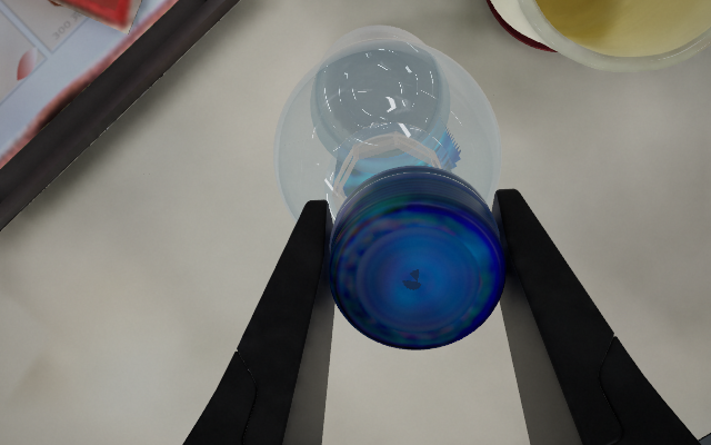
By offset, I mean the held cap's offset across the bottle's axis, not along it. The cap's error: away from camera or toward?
Away from the camera.

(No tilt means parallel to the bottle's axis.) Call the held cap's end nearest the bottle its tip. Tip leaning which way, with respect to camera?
Toward the camera.

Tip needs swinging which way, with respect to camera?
Away from the camera.

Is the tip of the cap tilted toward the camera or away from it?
toward

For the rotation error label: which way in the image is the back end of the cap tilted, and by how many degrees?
Left, 2°

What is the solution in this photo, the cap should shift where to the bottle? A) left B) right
A

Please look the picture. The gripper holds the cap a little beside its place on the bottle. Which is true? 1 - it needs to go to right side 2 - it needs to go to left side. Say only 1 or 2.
2

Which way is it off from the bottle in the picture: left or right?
Right
